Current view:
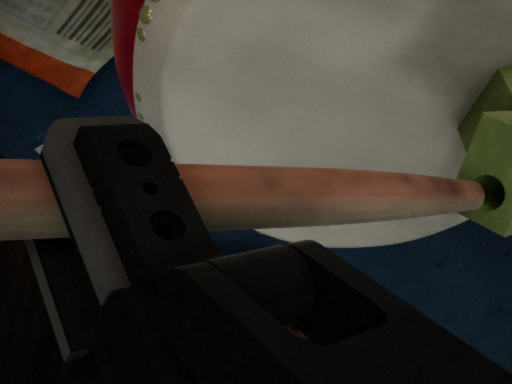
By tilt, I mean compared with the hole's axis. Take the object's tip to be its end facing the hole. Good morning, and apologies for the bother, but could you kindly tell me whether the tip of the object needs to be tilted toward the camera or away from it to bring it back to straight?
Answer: Away

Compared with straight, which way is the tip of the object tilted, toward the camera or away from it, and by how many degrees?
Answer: Toward the camera, 9°

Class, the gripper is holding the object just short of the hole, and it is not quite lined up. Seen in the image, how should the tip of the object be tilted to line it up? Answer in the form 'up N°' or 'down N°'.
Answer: up 9°
